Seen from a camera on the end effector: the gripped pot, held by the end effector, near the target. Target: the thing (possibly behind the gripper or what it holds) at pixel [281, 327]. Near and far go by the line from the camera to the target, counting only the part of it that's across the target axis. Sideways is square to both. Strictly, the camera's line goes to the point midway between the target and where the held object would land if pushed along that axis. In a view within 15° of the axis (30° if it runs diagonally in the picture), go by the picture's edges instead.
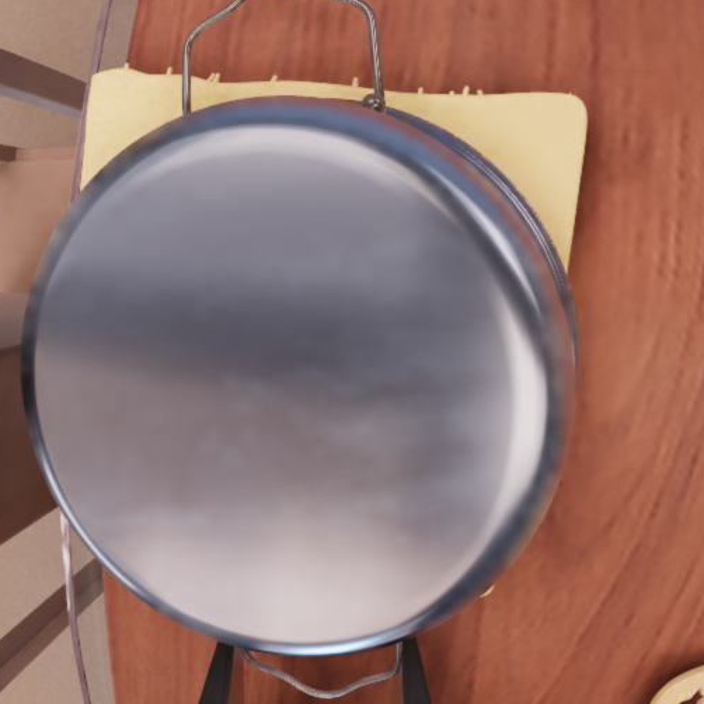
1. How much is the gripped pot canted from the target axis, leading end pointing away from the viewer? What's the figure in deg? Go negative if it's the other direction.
-1.4
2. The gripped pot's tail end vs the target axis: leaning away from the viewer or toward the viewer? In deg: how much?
away, 1.4°
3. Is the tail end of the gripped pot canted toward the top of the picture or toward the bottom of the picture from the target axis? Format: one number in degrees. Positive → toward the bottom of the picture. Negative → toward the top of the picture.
0.6
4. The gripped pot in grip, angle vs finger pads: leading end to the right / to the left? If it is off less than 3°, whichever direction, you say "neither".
right
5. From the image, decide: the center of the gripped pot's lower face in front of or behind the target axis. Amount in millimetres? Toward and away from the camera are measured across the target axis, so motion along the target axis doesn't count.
in front, 1 mm
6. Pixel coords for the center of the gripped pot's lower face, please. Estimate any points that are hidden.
[306, 369]
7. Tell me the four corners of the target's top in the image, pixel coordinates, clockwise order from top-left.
[90, 71], [588, 102], [490, 605], [64, 505]
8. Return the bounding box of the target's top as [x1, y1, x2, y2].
[64, 71, 588, 605]
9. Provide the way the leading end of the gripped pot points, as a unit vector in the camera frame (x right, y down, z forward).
[0.21, -0.23, 0.95]
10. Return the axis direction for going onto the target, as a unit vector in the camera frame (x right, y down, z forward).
[0.20, -0.21, 0.96]
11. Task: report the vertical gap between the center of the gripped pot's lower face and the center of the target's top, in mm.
4 mm
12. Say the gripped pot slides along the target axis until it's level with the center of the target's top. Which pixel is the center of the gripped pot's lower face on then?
[311, 365]
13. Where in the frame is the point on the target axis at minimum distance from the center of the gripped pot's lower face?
[276, 329]
